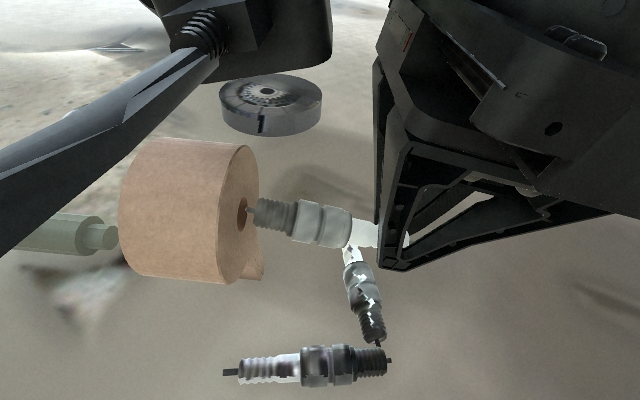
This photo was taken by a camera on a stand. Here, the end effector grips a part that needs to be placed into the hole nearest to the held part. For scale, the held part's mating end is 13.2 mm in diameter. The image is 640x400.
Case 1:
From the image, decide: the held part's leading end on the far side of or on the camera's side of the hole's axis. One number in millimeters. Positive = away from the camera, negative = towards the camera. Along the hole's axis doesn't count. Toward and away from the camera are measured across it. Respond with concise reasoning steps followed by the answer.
Leading end at [245, 209], hole at [242, 214]
Gap along the axis ≈ 1.2 mm
Pushed straight in, it lands at [242, 208]
Its miss has a component of 0.7 px towards the camera
Scale that way ≈ 0.63 px/mm
Offset = 0.7 / 0.63 = 1.1 mm
Answer: -1.1

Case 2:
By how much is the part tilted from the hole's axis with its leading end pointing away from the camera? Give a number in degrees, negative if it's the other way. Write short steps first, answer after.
If it were straight, the part would be seen about 75° from end-on
It's seen about 87° from end-on
Its tail end leans 87 - 75 = 12° away from the camera, so its leading end points towards the camera
Answer: -12

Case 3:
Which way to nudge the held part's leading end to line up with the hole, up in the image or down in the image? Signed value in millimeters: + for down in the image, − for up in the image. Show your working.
Leading end at [245, 209], hole at [242, 214]
Gap along the axis ≈ 1.2 mm
Pushed straight in, it lands at [242, 208]
Its miss has a component of 5.3 px up in the image
Scale that way ≈ 2.35 px/mm
Offset = 5.3 / 2.35 = 2.3 mm
Answer: 2.3

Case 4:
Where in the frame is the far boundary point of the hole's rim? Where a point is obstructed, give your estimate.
[247, 214]

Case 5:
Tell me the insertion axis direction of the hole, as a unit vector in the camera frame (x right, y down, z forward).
[-0.99, -0.10, 0.02]

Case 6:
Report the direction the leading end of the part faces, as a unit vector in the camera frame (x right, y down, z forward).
[-0.96, -0.21, -0.18]

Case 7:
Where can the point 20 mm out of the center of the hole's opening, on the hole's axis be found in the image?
[289, 219]

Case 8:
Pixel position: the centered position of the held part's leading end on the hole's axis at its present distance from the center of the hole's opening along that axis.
[245, 214]

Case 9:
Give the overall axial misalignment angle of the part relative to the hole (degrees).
13°
